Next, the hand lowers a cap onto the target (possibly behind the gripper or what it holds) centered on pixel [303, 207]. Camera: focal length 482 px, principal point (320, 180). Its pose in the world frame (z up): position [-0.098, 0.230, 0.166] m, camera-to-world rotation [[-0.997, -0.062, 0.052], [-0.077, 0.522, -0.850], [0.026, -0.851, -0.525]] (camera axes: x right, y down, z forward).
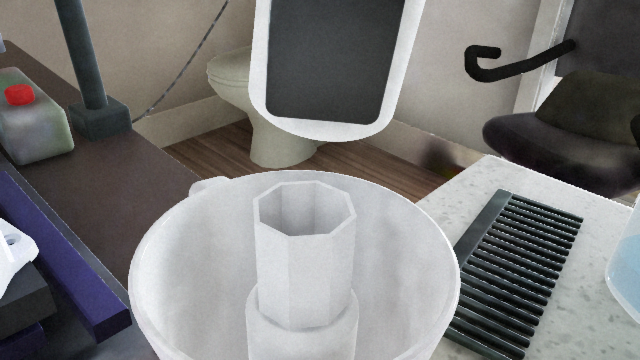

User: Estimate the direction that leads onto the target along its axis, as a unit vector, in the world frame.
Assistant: [0.00, 0.00, -1.00]
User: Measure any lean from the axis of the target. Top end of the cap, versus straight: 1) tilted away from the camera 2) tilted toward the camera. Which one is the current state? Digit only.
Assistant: 2
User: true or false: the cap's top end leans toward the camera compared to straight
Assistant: true
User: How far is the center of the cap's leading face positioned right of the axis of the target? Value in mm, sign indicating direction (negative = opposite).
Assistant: 3.9
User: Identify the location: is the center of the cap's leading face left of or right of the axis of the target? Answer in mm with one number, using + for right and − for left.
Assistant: 3.9
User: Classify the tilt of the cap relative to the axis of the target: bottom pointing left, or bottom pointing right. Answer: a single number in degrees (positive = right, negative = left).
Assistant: -7.2
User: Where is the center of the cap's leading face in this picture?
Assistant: (320, 103)
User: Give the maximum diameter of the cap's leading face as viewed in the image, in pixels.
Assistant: 144 px
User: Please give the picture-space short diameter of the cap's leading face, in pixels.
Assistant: 73 px
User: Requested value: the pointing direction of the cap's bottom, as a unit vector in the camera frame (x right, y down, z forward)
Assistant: [-0.15, 0.77, 0.62]
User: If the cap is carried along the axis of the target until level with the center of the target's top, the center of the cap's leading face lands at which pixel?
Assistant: (317, 208)
